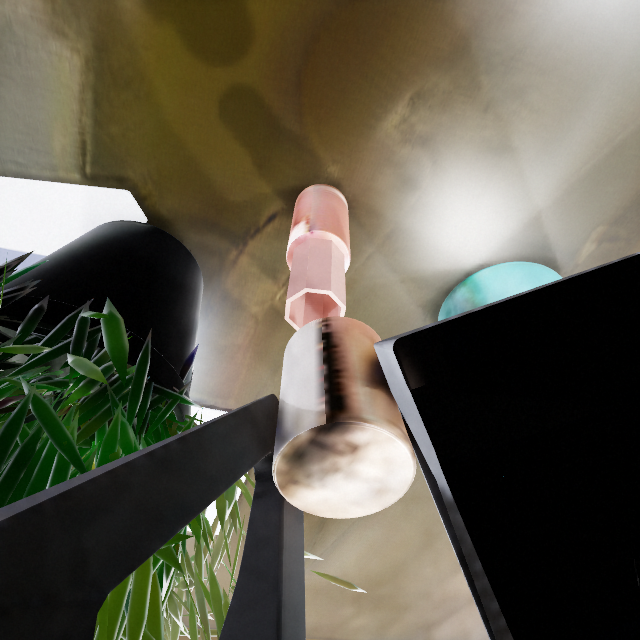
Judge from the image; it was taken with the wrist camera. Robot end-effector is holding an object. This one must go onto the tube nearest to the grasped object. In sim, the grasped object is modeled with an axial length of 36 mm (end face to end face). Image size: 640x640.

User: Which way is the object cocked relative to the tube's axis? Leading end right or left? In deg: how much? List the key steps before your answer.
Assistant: Leading end at (334, 359)
30 mm back along its center line: (342, 450)
If it were straight, that would be at (334, 468)
The difference has a component of 6.6 px right
At about 5.13 px/mm, that's 6.6 / 5.13 = 1.3 mm
Its tail end leans asin(1.3 / 30) = 2° that way, so its leading end points left
=> 2° left
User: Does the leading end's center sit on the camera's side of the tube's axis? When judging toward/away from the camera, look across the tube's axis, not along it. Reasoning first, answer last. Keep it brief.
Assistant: Leading end at (334, 359), tube at (314, 313)
Gap along the axis ≈ 29.9 mm
Pushed straight on, it lands at (335, 289)
Its miss has a component of 24.1 px towards the camera
Scale that way ≈ 2.46 px/mm
Offset = 24.1 / 2.46 = 9.8 mm
=> Yes
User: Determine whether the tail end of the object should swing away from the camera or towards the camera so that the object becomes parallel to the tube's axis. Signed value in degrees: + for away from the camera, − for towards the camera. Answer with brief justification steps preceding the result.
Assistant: If it were straight, the object would be seen about 46° from end-on
It's seen about 36° from end-on
Its tail end leans 46 - 36 = 10° towards the camera, so its leading end points away from the camera
=> +10
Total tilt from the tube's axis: 11°
